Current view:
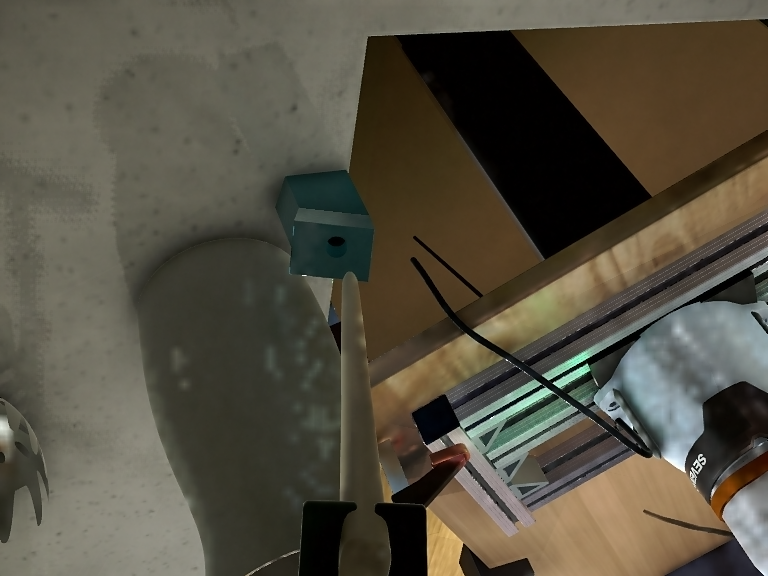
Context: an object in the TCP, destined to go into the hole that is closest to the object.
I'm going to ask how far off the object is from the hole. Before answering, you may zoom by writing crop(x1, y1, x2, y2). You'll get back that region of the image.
crop(290, 210, 390, 310)
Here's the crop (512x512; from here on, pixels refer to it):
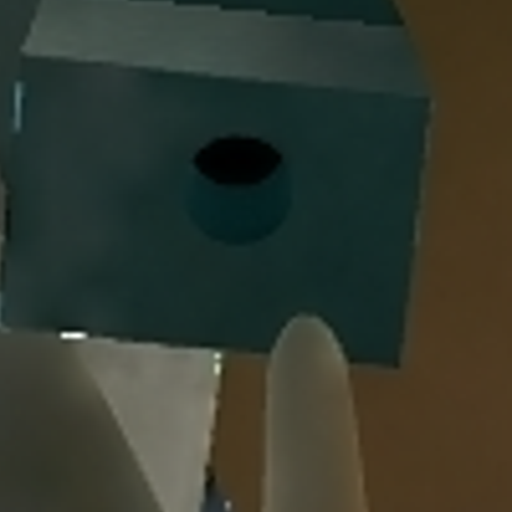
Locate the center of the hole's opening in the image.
(238, 190)
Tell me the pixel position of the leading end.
(305, 332)
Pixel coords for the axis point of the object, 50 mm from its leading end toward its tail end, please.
(313, 475)
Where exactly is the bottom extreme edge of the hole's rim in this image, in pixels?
(238, 245)
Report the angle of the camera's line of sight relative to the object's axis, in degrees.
10°
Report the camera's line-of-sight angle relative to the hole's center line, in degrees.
8°
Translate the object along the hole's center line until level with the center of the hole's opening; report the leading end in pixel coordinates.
(301, 289)
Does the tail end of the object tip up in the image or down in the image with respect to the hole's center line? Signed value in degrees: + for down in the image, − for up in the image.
0
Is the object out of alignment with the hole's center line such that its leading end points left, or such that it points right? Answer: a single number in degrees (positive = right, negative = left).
0
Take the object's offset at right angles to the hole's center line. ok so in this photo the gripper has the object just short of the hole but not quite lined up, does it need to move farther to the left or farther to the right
farther to the left
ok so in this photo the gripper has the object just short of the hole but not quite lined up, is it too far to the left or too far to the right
too far to the right
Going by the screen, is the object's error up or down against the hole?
The error is down on the screen.
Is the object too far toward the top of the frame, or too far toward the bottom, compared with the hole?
Too far toward the bottom
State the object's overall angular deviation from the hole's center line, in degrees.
1°
